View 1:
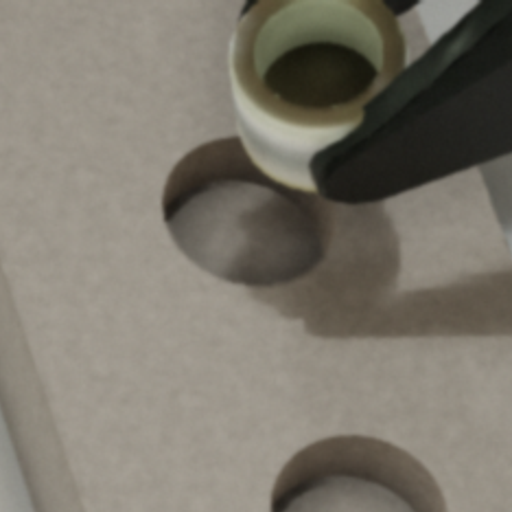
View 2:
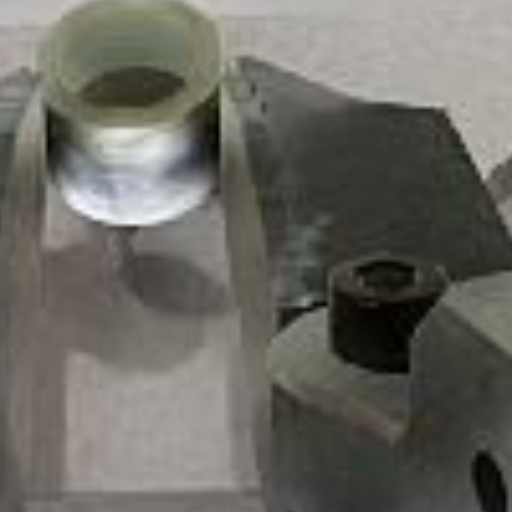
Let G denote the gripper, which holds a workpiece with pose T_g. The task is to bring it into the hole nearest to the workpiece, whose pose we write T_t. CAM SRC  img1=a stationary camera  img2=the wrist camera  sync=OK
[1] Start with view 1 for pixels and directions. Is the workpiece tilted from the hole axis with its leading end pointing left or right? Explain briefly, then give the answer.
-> Leading end at (323, 129)
10 mm back along its center line: (319, 64)
If it were straight, that would be at (343, 62)
The difference has a component of 22.5 px left
At about 12.03 px/mm, that's 22.5 / 12.03 = 1.9 mm
Its tail end leans asin(1.9 / 10) = 11° that way, so its leading end points right
Answer: right
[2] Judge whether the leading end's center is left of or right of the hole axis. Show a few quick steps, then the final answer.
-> Leading end at (323, 129), hole at (249, 210)
Gap along the axis ≈ 16.3 mm
Pushed straight in, it lands at (293, 232)
Its miss has a component of 48.0 px right
Scale that way ≈ 11.41 px/mm
Offset = 48.0 / 11.41 = 4.2 mm
Answer: right
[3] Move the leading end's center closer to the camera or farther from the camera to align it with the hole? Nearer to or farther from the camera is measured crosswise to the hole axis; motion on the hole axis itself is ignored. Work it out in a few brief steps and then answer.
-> View 1: leading end at (323, 129), hole at (249, 210)
View 2: leading end at (139, 164), hole at (198, 232)
Let g be the gap along the axis, d the offset away from view 1's camera, and s the offset to the right in view 1
s ≈ 4.2 mm
In view 1 it looks 8.4 mm out along the axis: 0.56 g + 0.83 d - 0.01 s = 8.4
In view 2 it looks 5.9 mm out along the axis: 0.49 g - 0.59 d - 0.64 s = 5.9
Solving: g = 16.4 mm, d = -0.9 mm
Answer: farther
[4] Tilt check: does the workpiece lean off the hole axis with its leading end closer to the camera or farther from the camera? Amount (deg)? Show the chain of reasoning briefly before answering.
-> Leading end at (323, 129)
10 mm back along its center line: (319, 64)
If it were straight, that would be at (343, 62)
The difference has a component of 7.4 px closer to the camera
At about 9.74 px/mm, that's 7.4 / 9.74 = 0.8 mm
Its tail end leans asin(0.8 / 10) = 5° that way, so its leading end points farther from the camera
Answer: farther, 5°
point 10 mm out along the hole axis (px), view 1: (267, 147)
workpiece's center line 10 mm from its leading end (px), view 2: (129, 71)
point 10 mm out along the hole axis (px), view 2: (186, 170)
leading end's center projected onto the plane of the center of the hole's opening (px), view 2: (162, 267)
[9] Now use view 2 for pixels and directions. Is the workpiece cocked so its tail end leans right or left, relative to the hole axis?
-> right
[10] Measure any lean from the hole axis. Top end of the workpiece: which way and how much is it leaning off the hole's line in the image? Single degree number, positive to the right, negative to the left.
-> 4°
